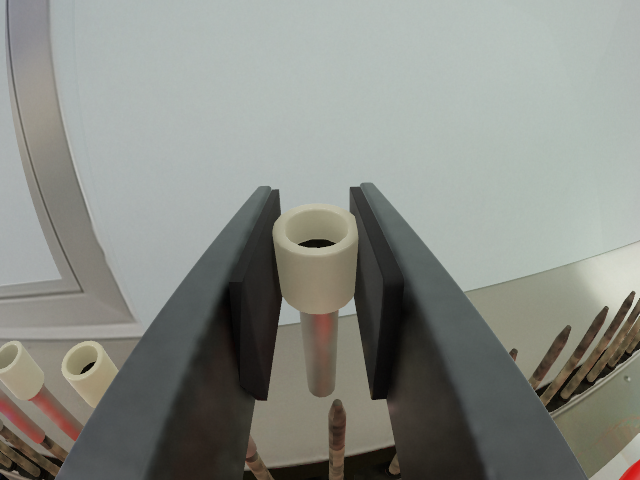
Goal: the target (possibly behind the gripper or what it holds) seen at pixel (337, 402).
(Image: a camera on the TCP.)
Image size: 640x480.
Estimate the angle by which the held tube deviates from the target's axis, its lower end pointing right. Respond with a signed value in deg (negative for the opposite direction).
-1.0

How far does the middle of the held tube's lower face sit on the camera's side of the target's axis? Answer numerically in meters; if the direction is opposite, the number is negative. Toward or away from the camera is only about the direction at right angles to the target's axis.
-0.004

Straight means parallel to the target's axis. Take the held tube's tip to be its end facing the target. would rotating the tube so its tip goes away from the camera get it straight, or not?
no

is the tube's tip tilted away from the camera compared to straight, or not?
yes
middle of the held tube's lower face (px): (321, 385)
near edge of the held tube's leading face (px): (321, 397)
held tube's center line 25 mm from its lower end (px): (320, 357)
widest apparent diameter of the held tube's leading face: 27 px
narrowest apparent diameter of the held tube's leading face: 23 px
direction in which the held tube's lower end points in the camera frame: [0.02, 0.78, 0.62]
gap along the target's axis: 0.010 m
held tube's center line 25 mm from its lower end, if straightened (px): (319, 350)
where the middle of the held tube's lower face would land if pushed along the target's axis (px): (322, 396)
